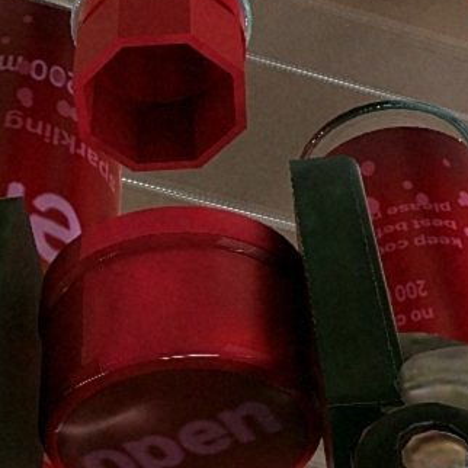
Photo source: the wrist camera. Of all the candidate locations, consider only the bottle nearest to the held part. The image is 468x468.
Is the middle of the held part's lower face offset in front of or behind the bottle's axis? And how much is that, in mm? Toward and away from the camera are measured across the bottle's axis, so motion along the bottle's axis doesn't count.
0 mm

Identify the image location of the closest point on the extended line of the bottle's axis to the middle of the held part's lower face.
[159, 296]

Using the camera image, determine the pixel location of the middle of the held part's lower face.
[176, 298]

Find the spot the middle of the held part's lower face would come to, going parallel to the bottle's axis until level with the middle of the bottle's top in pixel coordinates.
[174, 107]

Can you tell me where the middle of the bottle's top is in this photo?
[160, 105]

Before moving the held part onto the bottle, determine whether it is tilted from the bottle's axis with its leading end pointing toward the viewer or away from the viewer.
toward

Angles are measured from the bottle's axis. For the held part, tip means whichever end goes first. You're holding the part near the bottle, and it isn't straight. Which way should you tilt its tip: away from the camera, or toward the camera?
away

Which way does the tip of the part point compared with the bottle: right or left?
Left

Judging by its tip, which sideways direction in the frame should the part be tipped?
Right

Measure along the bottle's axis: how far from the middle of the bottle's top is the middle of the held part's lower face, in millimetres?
33 mm

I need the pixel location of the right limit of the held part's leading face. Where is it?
[311, 294]
